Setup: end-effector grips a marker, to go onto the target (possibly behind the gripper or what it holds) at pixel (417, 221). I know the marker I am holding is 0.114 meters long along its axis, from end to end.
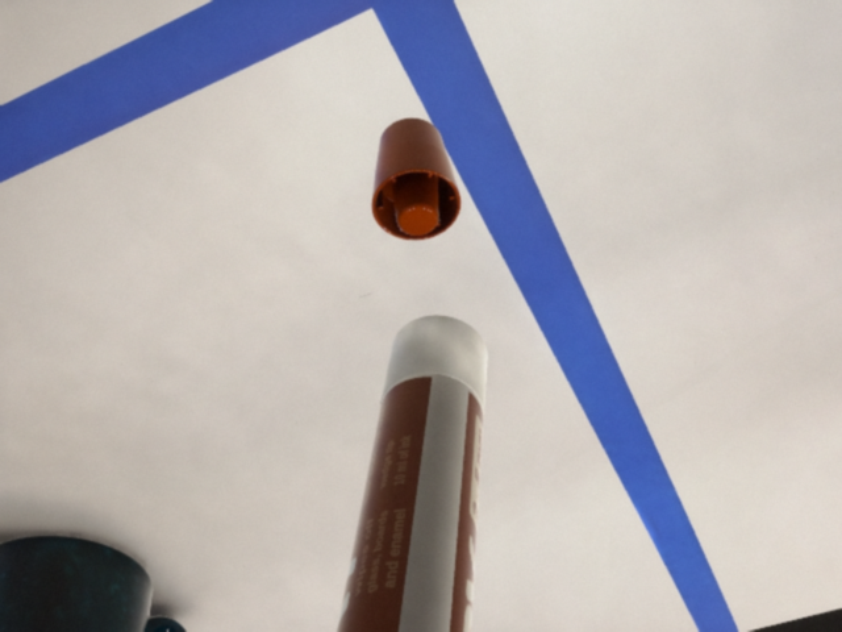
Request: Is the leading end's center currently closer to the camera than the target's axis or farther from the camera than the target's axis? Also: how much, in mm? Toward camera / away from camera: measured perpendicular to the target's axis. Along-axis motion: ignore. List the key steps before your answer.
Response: Leading end at (439, 353), target at (417, 221)
Gap along the axis ≈ 35.6 mm
Pushed straight on, it lands at (427, 229)
Its miss has a component of 9.0 px farther from the camera
Scale that way ≈ 3.7 px/mm
Offset = 9.0 / 3.7 = 2.4 mm
=> farther, 2.4 mm
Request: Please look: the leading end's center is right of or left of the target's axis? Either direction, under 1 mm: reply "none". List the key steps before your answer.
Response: Leading end at (439, 353), target at (417, 221)
Gap along the axis ≈ 35.6 mm
Pushed straight on, it lands at (427, 229)
Its miss has a component of 8.5 px right
Scale that way ≈ 4.75 px/mm
Offset = 8.5 / 4.75 = 1.8 mm
=> right
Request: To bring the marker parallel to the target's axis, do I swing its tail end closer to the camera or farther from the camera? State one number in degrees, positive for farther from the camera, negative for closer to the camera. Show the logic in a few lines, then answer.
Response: If it were straight, the marker would be seen about 47° from end-on
It's seen about 38° from end-on
Its tail end leans 47 - 38 = 9° closer to the camera, so its leading end points farther from the camera
=> 9
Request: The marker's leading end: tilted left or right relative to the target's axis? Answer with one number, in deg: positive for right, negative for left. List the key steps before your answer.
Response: Leading end at (439, 353)
50 mm back along its center line: (411, 574)
If it were straight, that would be at (464, 605)
The difference has a component of 48.9 px left
At about 7.01 px/mm, that's 48.9 / 7.01 = 7.0 mm
Its tail end leans asin(7.0 / 50) = 8° that way, so its leading end points right
=> 8
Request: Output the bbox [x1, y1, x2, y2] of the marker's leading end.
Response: [391, 314, 487, 390]
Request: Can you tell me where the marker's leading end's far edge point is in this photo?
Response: (441, 390)
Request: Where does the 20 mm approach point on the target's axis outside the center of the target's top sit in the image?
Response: (423, 286)
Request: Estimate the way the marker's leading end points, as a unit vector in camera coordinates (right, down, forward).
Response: [0.09, -0.58, 0.81]
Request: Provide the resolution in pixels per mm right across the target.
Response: 4.8
